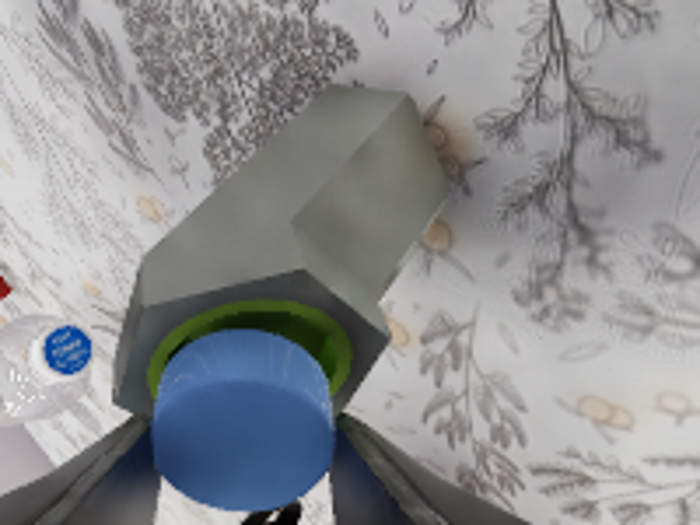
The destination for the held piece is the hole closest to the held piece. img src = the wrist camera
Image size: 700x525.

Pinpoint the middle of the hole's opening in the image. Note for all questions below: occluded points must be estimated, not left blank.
(251, 373)
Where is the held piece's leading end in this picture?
(243, 398)
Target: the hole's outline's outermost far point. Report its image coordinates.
(259, 423)
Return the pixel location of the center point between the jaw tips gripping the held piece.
(243, 386)
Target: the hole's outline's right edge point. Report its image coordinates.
(337, 358)
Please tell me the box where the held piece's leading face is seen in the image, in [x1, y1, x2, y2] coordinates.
[158, 328, 328, 459]
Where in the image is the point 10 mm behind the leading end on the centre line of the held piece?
(242, 436)
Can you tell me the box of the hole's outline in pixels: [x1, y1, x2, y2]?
[162, 311, 337, 424]
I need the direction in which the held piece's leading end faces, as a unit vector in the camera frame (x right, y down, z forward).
[0.03, -0.49, 0.87]
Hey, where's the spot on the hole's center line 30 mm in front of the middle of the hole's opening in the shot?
(276, 516)
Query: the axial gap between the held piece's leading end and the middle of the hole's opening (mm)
6.3 mm
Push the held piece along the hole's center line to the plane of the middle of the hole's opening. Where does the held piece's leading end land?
(239, 372)
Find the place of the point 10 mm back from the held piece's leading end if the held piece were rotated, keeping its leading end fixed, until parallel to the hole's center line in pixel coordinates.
(250, 443)
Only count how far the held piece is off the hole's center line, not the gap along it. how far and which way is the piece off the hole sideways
2.2 mm left
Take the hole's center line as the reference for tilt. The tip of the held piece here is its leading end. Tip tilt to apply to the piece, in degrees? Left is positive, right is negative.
+7.4°
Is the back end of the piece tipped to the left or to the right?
left
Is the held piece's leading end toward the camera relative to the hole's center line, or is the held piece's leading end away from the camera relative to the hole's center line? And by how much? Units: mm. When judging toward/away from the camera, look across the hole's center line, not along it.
toward, 0.9 mm
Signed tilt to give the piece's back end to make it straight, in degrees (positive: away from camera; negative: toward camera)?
+13.2°
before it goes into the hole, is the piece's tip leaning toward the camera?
no
